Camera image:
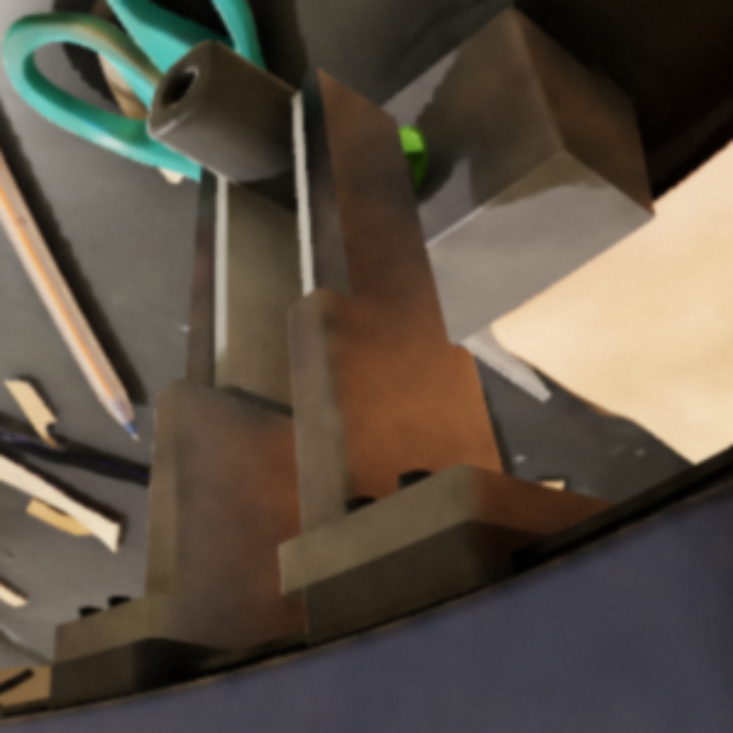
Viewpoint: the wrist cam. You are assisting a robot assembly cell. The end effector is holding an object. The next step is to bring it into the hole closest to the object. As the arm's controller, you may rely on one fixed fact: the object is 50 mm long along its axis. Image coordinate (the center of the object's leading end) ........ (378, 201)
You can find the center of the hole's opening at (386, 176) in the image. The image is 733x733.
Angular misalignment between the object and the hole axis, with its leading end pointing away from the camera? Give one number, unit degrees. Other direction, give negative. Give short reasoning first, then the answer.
Leading end at (378, 201)
30 mm back along its center line: (263, 134)
If it were straight, that would be at (262, 131)
The difference has a component of 2.3 px toward the camera
At about 2.75 px/mm, that's 2.3 / 2.75 = 0.8 mm
Its rear end leans asin(0.8 / 30) = 2° that way, so its leading end points away from the camera
Answer: 2
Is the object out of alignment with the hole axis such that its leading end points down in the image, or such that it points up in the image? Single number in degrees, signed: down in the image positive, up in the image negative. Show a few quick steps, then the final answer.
Leading end at (378, 201)
30 mm back along its center line: (263, 134)
If it were straight, that would be at (262, 131)
The difference has a component of 2.1 px down in the image
At about 5.6 px/mm, that's 2.1 / 5.6 = 0.4 mm
Its rear end leans asin(0.4 / 30) = 1° that way, so its leading end points up in the image
Answer: -1
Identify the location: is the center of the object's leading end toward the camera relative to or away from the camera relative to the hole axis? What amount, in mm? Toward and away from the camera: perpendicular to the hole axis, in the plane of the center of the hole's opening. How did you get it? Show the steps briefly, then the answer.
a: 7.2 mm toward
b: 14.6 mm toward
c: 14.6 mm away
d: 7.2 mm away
Leading end at (378, 201), hole at (386, 176)
Gap along the axis ≈ 3.8 mm
Pushed straight in, it lands at (392, 209)
Its miss has a component of 21.8 px toward the camera
Scale that way ≈ 3.03 px/mm
Offset = 21.8 / 3.03 = 7.2 mm
Answer: a
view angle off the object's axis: 51°
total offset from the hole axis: 8.8 mm
